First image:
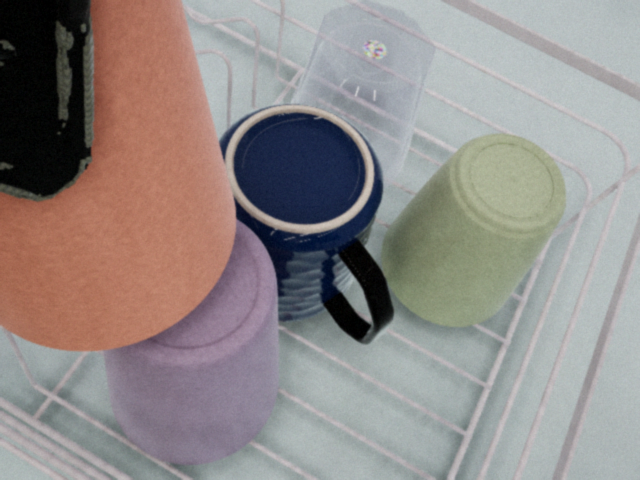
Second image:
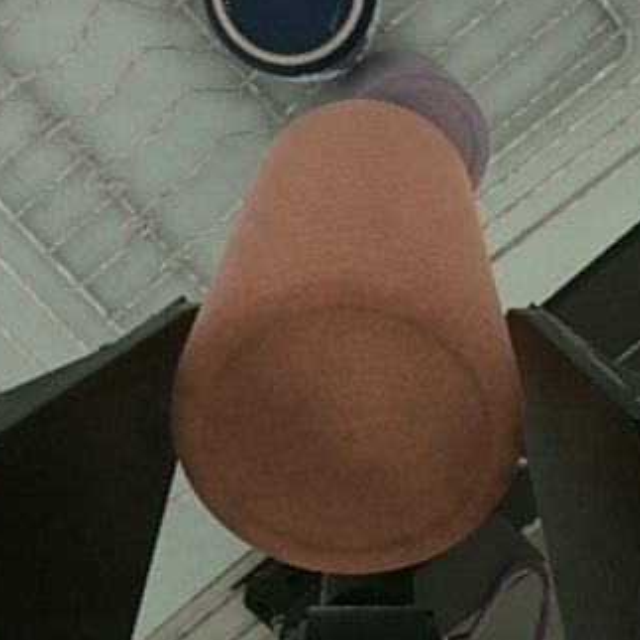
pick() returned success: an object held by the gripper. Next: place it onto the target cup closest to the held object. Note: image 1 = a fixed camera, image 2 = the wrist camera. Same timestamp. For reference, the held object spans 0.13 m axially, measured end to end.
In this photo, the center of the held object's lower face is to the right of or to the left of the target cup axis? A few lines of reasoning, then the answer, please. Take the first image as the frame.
Leading end at (102, 223), target cup at (188, 280)
Gap along the axis ≈ 13.1 mm
Pushed straight on, it lands at (108, 240)
Its miss has a component of 71.5 px to the left
Scale that way ≈ 3.0 px/mm
Offset = 71.5 / 3.0 = 23.8 mm
=> Left
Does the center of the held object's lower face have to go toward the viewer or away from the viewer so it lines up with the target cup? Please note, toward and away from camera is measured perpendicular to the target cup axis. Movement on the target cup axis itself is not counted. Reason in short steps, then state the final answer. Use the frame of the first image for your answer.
Leading end at (102, 223), target cup at (188, 280)
Gap along the axis ≈ 13.1 mm
Pushed straight on, it lands at (108, 240)
Its miss has a component of 54.0 px away from the viewer
Scale that way ≈ 2.62 px/mm
Offset = 54.0 / 2.62 = 20.6 mm
=> Toward
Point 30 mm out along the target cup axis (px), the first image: (186, 241)
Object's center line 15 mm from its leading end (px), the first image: (91, 200)
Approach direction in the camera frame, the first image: [-0.15, 0.45, 0.88]
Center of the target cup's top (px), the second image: (416, 150)
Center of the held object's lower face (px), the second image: (360, 210)
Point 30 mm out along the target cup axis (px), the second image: (424, 163)
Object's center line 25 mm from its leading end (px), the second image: (359, 233)
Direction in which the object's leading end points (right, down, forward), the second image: [0.03, -0.26, 0.96]
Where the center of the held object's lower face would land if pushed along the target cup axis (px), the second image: (360, 202)
